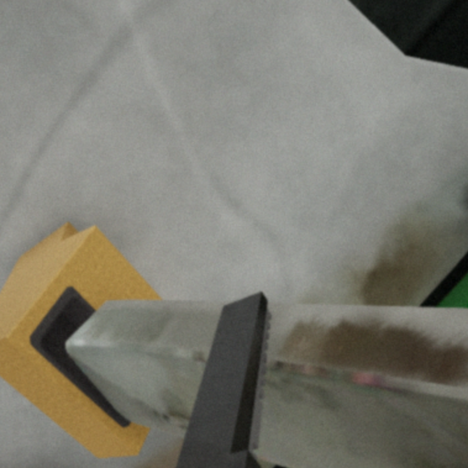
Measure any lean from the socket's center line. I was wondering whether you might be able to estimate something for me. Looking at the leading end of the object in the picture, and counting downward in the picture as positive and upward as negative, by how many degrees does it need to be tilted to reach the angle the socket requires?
+12°
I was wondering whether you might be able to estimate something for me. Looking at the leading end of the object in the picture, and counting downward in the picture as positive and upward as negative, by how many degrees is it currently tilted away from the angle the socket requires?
-12°
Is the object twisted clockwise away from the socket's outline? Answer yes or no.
Yes
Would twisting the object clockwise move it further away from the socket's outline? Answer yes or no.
Yes
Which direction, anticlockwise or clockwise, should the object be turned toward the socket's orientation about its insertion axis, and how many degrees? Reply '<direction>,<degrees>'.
anticlockwise,5
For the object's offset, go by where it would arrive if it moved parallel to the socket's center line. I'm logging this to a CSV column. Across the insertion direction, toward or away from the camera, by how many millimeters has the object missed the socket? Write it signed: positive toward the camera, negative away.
3
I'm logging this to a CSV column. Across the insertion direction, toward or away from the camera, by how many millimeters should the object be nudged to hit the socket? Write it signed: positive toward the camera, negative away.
-3
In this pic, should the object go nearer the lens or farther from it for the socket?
Farther
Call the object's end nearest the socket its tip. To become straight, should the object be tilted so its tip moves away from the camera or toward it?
It should be tilted so its tip moves toward the camera.
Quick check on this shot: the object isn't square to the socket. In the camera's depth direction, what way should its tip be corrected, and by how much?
Toward the camera, 9°
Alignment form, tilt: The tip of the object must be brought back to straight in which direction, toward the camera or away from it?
The tip must be brought back 9° toward the camera.
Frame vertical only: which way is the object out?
Toward the bottom
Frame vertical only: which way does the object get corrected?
Toward the top
